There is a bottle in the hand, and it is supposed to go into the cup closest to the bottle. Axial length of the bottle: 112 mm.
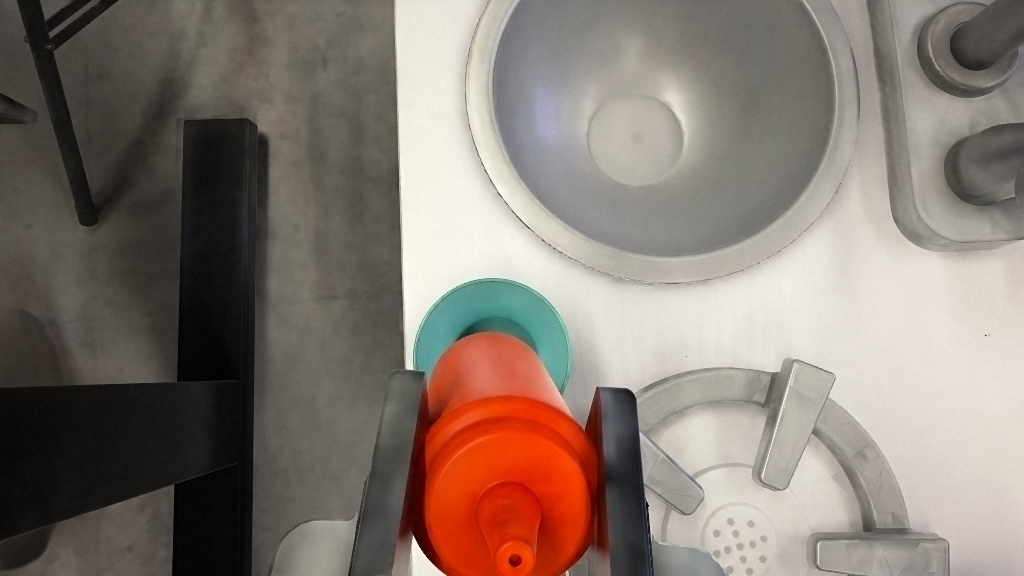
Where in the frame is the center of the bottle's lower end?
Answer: (489, 390)
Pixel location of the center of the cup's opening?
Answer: (492, 356)
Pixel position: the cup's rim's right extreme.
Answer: (568, 356)
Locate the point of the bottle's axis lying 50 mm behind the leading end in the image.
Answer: (497, 438)
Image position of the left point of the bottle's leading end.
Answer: (429, 391)
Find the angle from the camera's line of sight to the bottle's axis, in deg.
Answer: 12 deg
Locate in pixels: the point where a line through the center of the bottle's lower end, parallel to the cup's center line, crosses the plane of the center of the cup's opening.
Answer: (489, 390)
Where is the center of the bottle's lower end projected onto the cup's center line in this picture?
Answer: (491, 355)
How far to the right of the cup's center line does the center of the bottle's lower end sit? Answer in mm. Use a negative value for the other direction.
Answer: -1
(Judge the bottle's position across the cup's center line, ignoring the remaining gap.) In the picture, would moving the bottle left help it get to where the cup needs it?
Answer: No
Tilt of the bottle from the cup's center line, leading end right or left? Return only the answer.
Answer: left
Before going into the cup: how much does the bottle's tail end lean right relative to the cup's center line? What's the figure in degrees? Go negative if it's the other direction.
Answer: 3
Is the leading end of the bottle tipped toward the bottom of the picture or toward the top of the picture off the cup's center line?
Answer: up
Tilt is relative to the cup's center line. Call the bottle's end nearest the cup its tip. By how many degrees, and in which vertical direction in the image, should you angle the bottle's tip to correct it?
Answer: 11° down
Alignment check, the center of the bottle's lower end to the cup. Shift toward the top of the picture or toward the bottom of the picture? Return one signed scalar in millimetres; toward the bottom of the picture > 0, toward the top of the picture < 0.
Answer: -10
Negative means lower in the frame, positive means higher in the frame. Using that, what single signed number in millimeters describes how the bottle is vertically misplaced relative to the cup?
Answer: -10 mm
